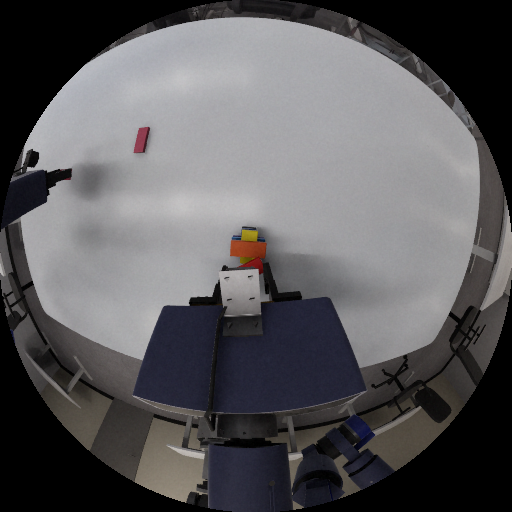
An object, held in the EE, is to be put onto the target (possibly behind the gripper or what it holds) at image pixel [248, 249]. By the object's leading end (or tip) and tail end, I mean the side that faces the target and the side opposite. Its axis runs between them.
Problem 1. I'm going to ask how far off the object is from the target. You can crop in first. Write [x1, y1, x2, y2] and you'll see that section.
[200, 220, 300, 320]
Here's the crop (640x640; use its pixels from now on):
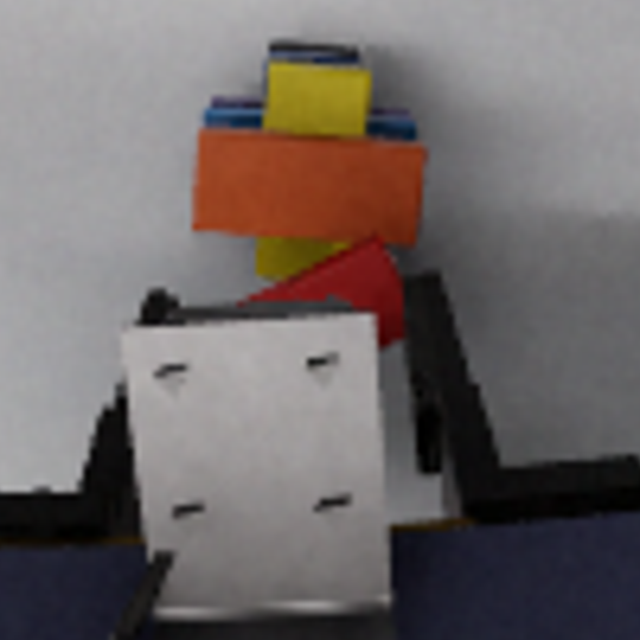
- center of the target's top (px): (308, 191)
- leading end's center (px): (302, 323)
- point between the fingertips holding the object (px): (296, 317)
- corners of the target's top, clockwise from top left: (195, 131), (428, 148), (418, 249), (190, 233)
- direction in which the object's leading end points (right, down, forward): [-0.02, -0.27, 0.96]
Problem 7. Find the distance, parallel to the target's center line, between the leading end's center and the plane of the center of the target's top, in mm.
Can't tell exactly from this far: roughly 0 to 5 mm. A closer look would settle it.
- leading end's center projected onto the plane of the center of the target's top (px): (303, 319)
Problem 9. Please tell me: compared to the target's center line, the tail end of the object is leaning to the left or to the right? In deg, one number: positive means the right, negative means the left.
0
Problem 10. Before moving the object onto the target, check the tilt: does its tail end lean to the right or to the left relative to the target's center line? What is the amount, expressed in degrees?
0 deg
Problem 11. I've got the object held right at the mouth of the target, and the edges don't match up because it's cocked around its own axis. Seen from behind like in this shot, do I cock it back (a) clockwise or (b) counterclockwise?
a
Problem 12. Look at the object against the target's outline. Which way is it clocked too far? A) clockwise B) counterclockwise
B
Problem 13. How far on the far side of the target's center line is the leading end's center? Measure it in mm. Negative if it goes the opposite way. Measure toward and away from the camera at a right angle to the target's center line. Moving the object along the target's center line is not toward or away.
26
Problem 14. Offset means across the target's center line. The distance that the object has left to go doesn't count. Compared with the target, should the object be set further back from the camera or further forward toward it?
Further forward
